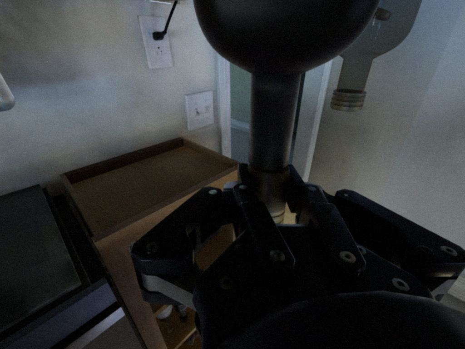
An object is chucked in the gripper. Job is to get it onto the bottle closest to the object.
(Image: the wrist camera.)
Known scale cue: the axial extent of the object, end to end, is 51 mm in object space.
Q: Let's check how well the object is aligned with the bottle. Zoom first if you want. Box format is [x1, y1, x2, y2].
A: [220, 120, 320, 220]
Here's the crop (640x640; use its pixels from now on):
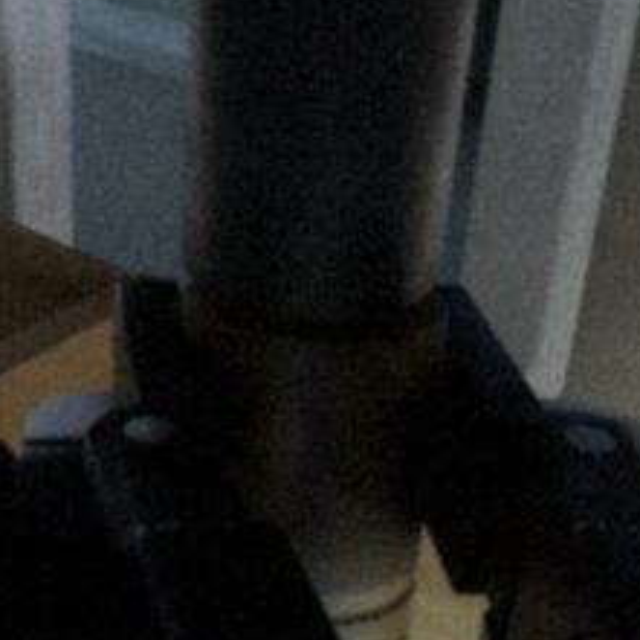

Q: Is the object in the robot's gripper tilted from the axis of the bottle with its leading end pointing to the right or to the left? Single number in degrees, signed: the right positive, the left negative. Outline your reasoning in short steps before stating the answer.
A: Leading end at [314, 297]
20 mm back along its center line: [298, 457]
If it were straight, that would be at [301, 441]
The difference has a component of 1.7 px to the left
At about 8.38 px/mm, that's 1.7 / 8.38 = 0.2 mm
Its tail end leans asin(0.2 / 20) = 1° that way, so its leading end points to the right
So: 1

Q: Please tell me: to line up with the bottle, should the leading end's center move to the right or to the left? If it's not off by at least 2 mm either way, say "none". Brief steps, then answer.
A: Leading end at [314, 297], bottle at [308, 258]
Gap along the axis ≈ 4.7 mm
Pushed straight on, it lands at [317, 260]
Its miss has a component of 8.6 px to the right
Scale that way ≈ 8.96 px/mm
Offset = 8.6 / 8.96 = 1.0 mm
So: none

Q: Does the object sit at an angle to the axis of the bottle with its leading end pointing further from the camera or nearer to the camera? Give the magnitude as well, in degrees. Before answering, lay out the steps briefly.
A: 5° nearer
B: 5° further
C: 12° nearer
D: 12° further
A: Leading end at [314, 297]
20 mm back along its center line: [298, 457]
If it were straight, that would be at [301, 441]
The difference has a component of 19.3 px nearer to the camera
At about 4.74 px/mm, that's 19.3 / 4.74 = 4.1 mm
Its tail end leans asin(4.1 / 20) = 12° that way, so its leading end points further from the camera
So: D

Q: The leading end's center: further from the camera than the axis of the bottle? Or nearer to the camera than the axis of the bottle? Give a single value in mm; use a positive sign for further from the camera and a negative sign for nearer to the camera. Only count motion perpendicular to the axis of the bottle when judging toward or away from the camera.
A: -0.4

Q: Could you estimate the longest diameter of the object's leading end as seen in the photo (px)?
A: 265 px

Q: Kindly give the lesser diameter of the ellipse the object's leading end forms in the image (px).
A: 76 px

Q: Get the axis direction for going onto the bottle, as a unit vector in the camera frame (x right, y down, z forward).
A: [-0.01, -0.86, -0.51]
